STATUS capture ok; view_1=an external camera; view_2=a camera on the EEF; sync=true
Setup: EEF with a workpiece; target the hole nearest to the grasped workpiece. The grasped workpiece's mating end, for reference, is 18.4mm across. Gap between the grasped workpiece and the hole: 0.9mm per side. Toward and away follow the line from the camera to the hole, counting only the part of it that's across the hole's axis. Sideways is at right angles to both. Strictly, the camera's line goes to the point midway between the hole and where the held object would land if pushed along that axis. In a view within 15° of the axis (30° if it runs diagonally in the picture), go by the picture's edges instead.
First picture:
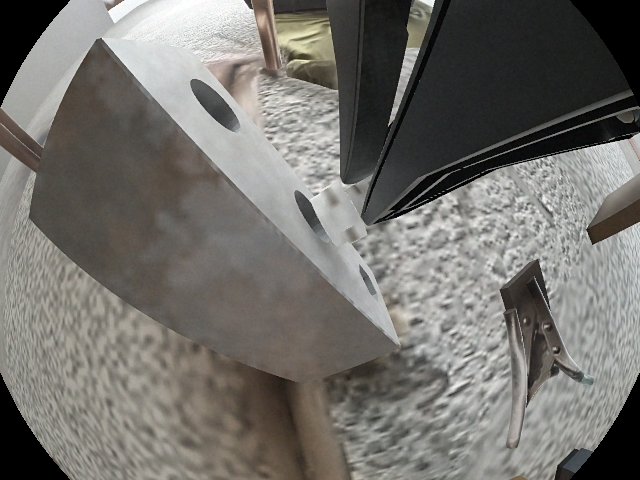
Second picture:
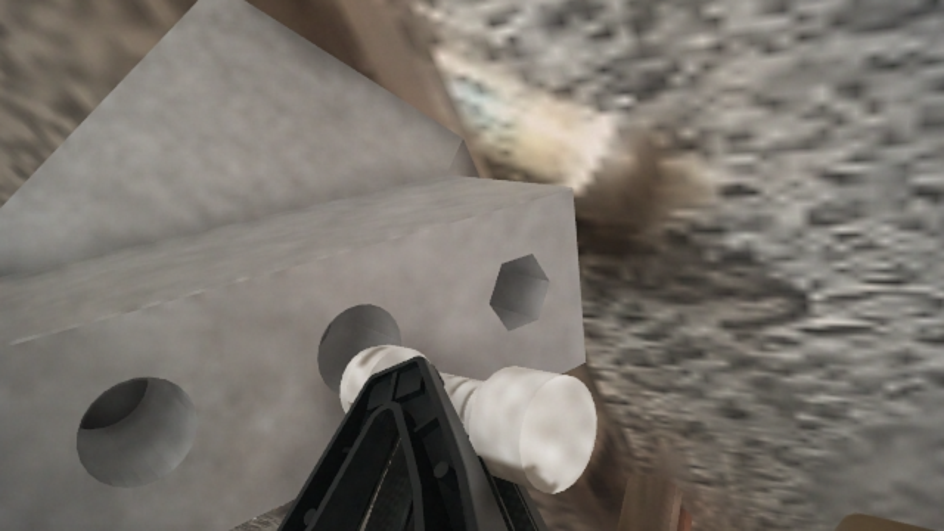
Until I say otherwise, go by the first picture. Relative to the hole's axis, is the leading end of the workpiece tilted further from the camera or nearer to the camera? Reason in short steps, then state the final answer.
If it were straight, the workpiece would be seen about 78° from end-on
It's seen about 86° from end-on
Its tail end leans 86 - 78 = 8° further from the camera, so its leading end points nearer to the camera
Final answer: nearer
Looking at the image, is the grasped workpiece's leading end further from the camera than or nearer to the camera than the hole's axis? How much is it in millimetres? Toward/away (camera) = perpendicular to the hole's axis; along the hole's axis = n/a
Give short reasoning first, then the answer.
The first picture: leading end at (322, 224), hole at (312, 215)
The second picture: leading end at (372, 386), hole at (361, 351)
Let g be the gap along the axis, d the offset away from the first picture's camera, and s the offset downward in the first picture
s ≈ 4.0 mm
In the first picture it looks 1.3 mm out along the axis: 0.97 g + 0.23 d - 0.01 s = 1.3
In the second picture it looks 5.6 mm across the axis (down is positive): -0.99 d - 0.14 s = 5.6
Solving: g = 2.9 mm, d = -6.2 mm
Final answer: nearer, 6.2 mm
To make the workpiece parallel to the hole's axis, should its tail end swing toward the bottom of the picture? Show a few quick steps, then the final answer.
Leading end at (322, 224)
10 mm back along its center line: (351, 207)
If it were straight, that would be at (351, 207)
The difference has a component of 1.1 px toward the bottom of the picture
At about 3.37 px/mm, that's 1.1 / 3.37 = 0.3 mm
Its tail end leans asin(0.3 / 10) = 2° that way, so its leading end points toward the top of the picture
Final answer: no
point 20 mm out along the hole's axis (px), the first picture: (364, 183)
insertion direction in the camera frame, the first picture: [-0.83, 0.50, 0.25]
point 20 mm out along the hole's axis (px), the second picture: (413, 376)
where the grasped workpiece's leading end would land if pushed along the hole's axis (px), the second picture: (366, 382)
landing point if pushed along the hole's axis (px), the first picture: (315, 229)
